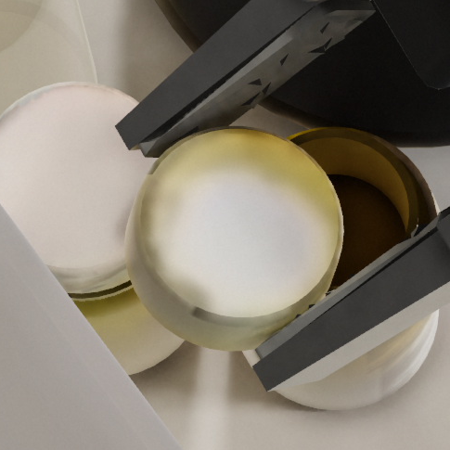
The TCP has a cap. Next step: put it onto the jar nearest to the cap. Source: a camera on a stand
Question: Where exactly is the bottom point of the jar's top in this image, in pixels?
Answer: [332, 296]
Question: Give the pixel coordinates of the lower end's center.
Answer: [229, 252]
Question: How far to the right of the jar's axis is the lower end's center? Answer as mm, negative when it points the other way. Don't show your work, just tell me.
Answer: -15.5
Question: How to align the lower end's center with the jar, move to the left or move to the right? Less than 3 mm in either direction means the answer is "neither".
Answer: right
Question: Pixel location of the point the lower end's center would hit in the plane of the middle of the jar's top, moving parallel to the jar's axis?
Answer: [231, 264]
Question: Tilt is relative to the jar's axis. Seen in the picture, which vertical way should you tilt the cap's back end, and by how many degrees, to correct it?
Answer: Down, 6°
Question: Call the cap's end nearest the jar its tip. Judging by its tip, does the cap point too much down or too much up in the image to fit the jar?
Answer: down
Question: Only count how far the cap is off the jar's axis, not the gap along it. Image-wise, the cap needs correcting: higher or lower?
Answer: Higher
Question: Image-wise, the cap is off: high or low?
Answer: Low
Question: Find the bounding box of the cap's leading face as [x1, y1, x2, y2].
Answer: [124, 153, 333, 353]
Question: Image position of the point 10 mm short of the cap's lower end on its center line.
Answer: [236, 231]
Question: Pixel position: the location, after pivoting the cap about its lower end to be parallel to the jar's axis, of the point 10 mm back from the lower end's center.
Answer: [226, 237]
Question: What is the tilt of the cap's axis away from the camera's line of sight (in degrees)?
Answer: 19°
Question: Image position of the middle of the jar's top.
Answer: [332, 211]
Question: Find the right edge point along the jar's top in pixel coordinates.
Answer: [419, 211]
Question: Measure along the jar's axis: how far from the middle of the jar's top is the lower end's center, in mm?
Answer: Hard to tell from nearly end-on: probably 0 to 20 mm. A side view would help.
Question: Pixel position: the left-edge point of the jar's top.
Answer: [245, 212]
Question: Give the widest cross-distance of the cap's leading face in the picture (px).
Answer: 212 px
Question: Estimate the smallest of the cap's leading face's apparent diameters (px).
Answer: 198 px
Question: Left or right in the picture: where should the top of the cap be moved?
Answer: Left
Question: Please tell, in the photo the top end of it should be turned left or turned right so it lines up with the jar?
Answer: left
